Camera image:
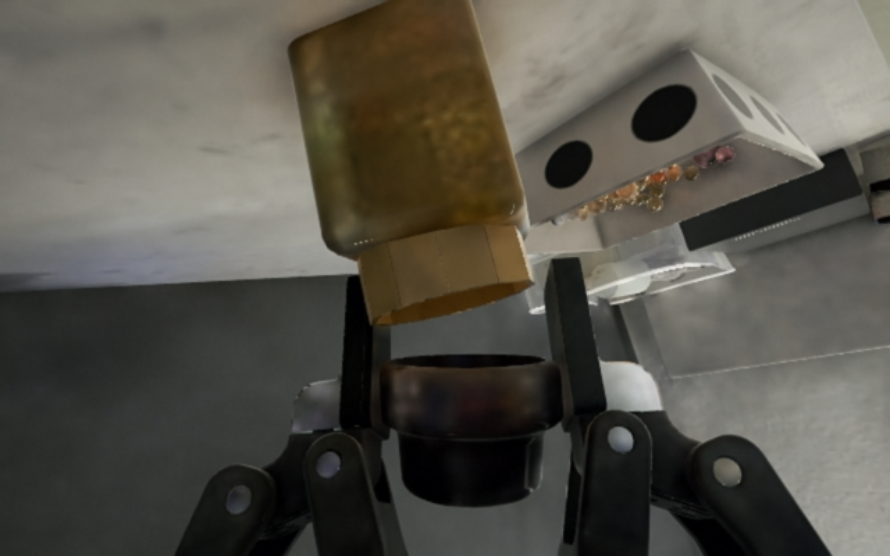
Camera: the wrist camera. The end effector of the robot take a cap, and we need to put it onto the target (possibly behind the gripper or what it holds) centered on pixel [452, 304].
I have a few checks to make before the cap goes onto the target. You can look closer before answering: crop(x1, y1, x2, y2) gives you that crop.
crop(290, 236, 610, 556)
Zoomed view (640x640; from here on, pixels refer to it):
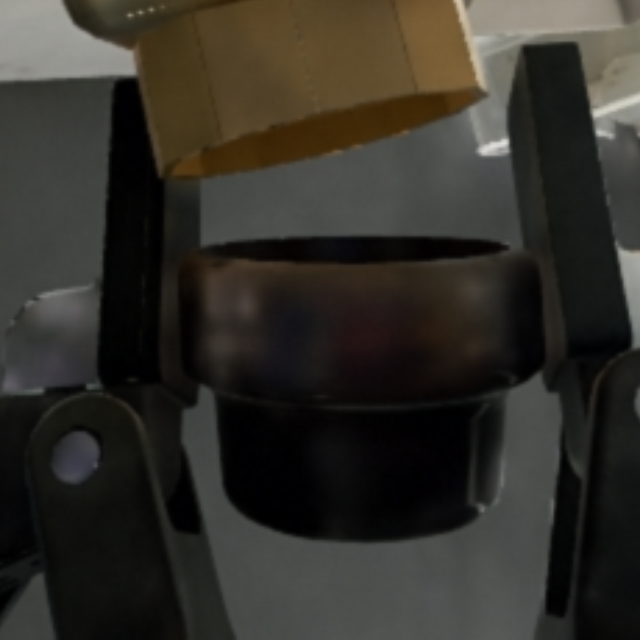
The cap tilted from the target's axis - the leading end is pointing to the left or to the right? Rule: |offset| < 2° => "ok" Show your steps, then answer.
Leading end at x=355, y=246
30 mm back along its center line: x=359, y=488
If it were straight, that would be at x=416, y=488
The difference has a component of 55.9 px to the left
At about 8.09 px/mm, that's 55.9 / 8.09 = 6.9 mm
Its tail end leans asin(6.9 / 30) = 13° that way, so its leading end points to the right
So: Right
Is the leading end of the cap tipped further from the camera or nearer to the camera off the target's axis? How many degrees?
5° nearer
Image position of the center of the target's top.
x=324, y=136
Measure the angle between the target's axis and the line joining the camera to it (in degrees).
83
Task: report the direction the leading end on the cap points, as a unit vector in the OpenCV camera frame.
[-0.01, -1.00, 0.08]
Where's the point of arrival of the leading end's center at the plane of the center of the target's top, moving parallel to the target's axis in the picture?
x=331, y=149
